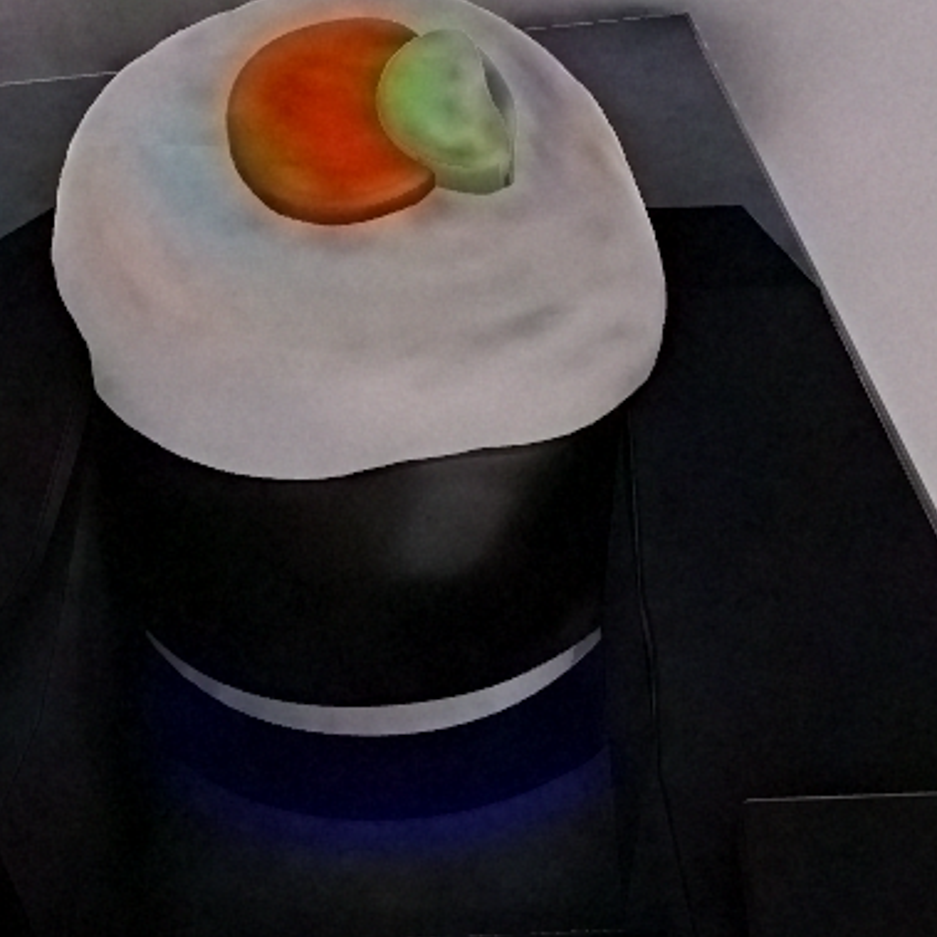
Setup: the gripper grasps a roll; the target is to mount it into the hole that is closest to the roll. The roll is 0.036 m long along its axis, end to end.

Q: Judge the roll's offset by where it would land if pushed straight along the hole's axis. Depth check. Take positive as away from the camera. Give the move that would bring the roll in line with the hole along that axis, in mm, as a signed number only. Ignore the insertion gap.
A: -2.0
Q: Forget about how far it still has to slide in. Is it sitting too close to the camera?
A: No
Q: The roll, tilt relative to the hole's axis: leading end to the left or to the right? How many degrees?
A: right, 7.6°
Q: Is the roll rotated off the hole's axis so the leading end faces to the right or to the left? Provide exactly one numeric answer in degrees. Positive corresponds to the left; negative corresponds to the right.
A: -7.6
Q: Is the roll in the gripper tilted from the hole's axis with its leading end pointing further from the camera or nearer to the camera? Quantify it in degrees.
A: nearer, 0.8°
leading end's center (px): (379, 514)
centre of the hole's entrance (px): (378, 562)
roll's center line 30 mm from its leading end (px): (363, 205)
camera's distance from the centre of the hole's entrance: 13.4 cm
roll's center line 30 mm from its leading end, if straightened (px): (433, 221)
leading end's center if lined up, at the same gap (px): (382, 542)
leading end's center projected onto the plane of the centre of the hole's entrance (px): (375, 535)
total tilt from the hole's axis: 7.7°
